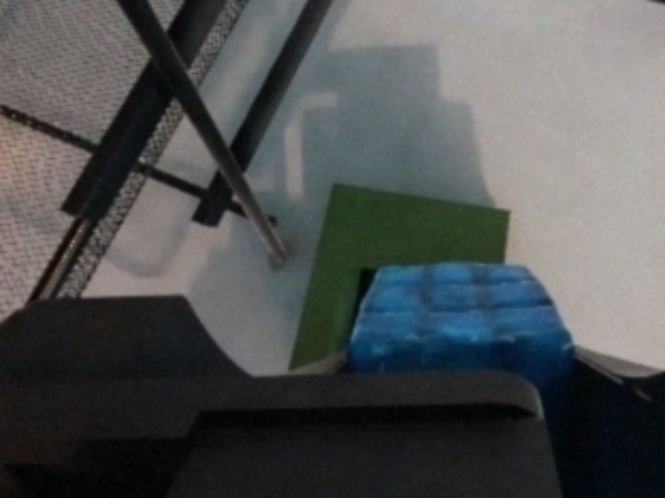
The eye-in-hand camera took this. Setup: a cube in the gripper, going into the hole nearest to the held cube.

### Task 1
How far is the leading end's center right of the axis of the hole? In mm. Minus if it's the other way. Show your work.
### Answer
Leading end at (455, 336), hole at (396, 342)
Gap along the axis ≈ 37.2 mm
Pushed straight in, it lands at (460, 321)
Its miss has a component of 63.5 px right
Scale that way ≈ 2.03 px/mm
Offset = 63.5 / 2.03 = 31.3 mm
So: 31.3

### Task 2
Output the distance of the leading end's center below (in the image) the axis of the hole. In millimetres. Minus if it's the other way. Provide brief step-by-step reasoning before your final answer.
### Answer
Leading end at (455, 336), hole at (396, 342)
Gap along the axis ≈ 37.2 mm
Pushed straight in, it lands at (460, 321)
Its miss has a component of 22.9 px up in the image
Scale that way ≈ 2.25 px/mm
Offset = 22.9 / 2.25 = 10.2 mm
So: -10.2

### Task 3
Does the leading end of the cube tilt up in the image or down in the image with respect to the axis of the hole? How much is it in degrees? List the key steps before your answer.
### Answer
Leading end at (455, 336)
20 mm back along its center line: (457, 363)
If it were straight, that would be at (451, 347)
The difference has a component of 16.8 px down in the image
At about 3.17 px/mm, that's 16.8 / 3.17 = 5.3 mm
Its rear end leans asin(5.3 / 20) = 15° that way, so its leading end points up in the image
So: 15° up

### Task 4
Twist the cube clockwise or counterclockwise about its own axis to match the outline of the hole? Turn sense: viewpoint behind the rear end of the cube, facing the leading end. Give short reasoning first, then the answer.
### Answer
Across its leading end, its midline runs from (380, 338) to (530, 333)
Matched to the hole, that would run from (381, 324) to (530, 347)
So it's rolled about 10° counterclockwise
So: clockwise
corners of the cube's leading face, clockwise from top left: (378, 265), (528, 260), (533, 407), (382, 411)
